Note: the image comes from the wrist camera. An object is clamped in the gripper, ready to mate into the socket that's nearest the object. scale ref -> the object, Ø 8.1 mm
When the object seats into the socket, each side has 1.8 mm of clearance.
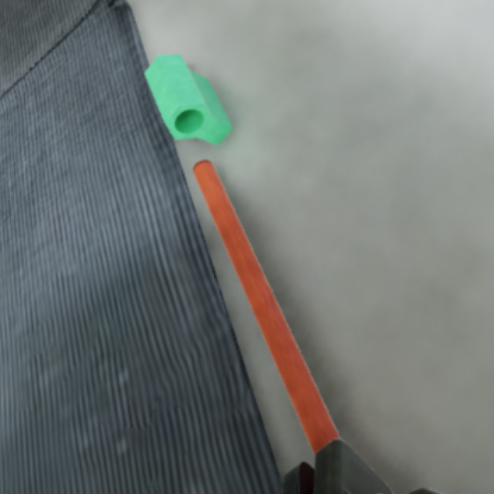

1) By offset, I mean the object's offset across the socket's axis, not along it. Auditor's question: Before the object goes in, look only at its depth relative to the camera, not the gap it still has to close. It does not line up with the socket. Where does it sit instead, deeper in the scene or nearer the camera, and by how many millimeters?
Deeper in the scene, 5.4 mm

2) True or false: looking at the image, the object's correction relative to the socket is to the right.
True
